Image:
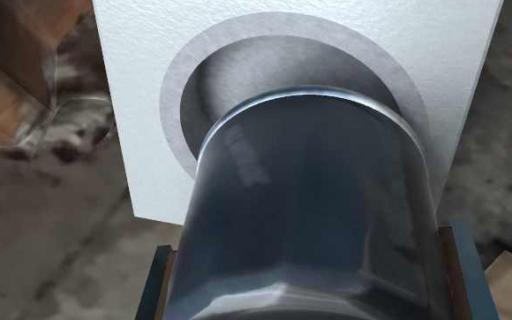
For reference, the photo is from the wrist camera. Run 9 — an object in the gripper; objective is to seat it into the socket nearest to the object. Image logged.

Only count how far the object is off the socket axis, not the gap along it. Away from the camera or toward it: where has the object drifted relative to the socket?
Away from it
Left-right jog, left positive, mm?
10 mm
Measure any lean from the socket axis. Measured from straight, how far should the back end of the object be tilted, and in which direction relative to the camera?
3°, away from the camera
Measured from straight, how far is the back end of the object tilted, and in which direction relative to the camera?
3°, toward the camera
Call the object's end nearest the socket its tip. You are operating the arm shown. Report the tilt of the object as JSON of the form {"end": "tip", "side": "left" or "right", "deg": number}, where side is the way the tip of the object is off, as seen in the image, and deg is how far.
{"end": "tip", "side": "left", "deg": 7}
